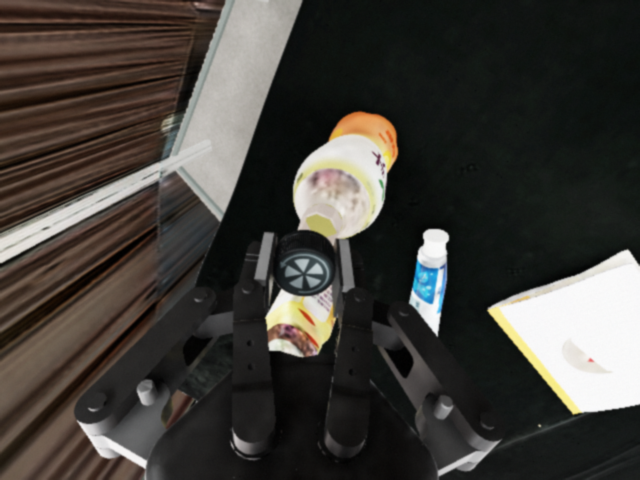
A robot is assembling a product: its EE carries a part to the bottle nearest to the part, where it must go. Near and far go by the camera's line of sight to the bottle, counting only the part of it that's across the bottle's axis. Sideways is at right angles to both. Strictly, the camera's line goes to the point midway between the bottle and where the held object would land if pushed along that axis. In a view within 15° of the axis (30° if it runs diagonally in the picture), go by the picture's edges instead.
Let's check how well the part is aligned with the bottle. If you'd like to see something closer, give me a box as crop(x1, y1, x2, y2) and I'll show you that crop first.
crop(240, 180, 360, 300)
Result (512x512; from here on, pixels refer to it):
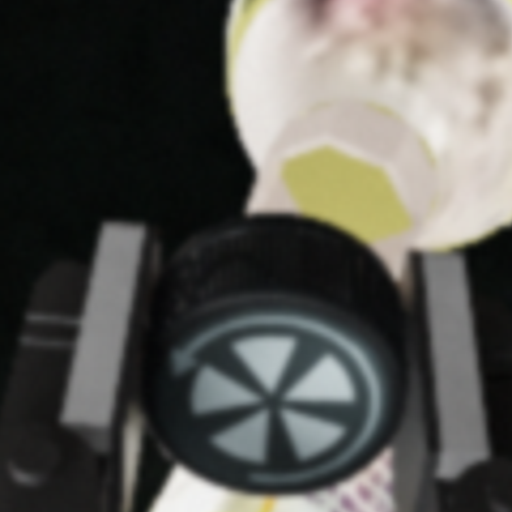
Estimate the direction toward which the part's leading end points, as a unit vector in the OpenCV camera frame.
[-0.01, -0.55, 0.84]
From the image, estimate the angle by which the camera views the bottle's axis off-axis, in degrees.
33
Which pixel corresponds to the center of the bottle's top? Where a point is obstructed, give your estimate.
(333, 219)
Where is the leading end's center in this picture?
(276, 319)
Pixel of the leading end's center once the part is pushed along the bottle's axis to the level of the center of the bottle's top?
(336, 211)
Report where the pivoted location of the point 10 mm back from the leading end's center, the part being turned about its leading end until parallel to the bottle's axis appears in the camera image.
(252, 364)
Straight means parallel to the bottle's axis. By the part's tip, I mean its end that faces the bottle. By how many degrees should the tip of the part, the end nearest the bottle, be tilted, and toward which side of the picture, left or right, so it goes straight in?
15° to the right
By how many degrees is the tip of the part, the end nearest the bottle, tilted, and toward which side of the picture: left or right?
15° to the left
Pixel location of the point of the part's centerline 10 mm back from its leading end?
(274, 369)
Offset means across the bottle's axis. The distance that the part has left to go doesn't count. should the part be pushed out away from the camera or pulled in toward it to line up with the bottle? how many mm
pushed out away from the camera, 1.4 mm
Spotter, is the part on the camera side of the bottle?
Yes
